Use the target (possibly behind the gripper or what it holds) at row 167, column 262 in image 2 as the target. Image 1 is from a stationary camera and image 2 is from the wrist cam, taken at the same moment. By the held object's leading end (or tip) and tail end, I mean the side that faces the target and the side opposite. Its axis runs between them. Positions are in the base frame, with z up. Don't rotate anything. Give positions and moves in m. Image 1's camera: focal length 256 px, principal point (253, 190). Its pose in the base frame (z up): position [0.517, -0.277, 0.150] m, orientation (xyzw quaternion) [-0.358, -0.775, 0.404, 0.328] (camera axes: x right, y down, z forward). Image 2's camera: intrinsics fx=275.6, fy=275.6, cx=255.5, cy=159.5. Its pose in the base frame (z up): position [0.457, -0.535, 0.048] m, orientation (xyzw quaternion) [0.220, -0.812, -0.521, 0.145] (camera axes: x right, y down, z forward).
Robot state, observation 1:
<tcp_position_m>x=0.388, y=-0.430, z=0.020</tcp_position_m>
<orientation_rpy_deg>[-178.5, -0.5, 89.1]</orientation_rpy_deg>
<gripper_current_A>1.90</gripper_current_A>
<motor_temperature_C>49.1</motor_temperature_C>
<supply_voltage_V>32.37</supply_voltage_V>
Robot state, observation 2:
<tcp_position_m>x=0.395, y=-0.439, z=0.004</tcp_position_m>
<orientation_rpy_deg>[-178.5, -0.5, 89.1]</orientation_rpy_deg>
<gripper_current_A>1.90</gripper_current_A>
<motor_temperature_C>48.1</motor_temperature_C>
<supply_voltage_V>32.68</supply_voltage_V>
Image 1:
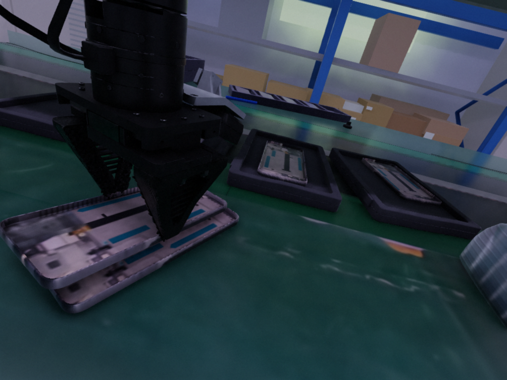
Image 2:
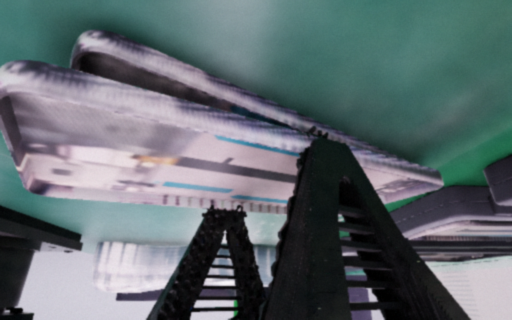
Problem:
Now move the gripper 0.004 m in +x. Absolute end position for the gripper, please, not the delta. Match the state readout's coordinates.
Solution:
x=0.399, y=-0.439, z=0.004

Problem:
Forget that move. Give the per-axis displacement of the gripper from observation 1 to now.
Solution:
x=0.007, y=-0.009, z=-0.016
